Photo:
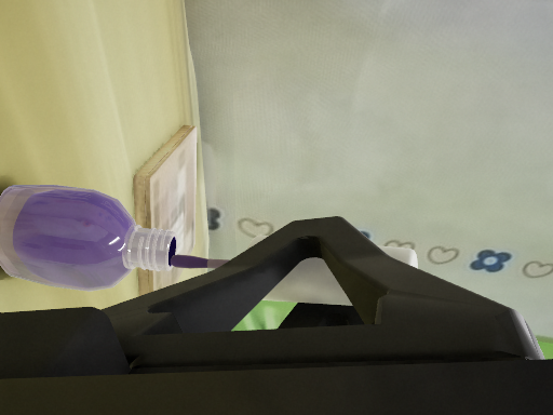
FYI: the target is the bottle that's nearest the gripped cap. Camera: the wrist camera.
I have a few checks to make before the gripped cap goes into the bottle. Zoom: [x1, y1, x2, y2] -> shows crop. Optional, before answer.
[140, 200, 250, 310]
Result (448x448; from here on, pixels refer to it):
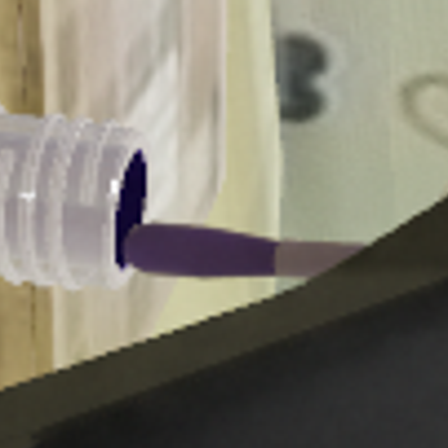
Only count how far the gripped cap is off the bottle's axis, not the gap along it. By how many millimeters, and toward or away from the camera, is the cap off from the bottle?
5.6 mm toward the camera.
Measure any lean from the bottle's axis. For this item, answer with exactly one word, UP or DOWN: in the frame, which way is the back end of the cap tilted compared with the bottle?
UP
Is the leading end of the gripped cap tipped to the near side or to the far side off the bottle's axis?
Far side
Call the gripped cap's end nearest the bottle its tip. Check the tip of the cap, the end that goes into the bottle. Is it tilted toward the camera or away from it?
Away from it
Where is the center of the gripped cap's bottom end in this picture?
(134, 247)
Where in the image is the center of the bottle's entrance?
(132, 209)
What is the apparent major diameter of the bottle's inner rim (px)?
120
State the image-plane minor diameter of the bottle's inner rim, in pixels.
29
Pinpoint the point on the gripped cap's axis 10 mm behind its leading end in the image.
(253, 256)
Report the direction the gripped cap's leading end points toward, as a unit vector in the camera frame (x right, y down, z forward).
[-0.91, -0.02, 0.41]
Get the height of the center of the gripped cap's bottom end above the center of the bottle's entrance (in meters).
0.0020
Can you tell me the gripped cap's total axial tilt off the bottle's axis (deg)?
22
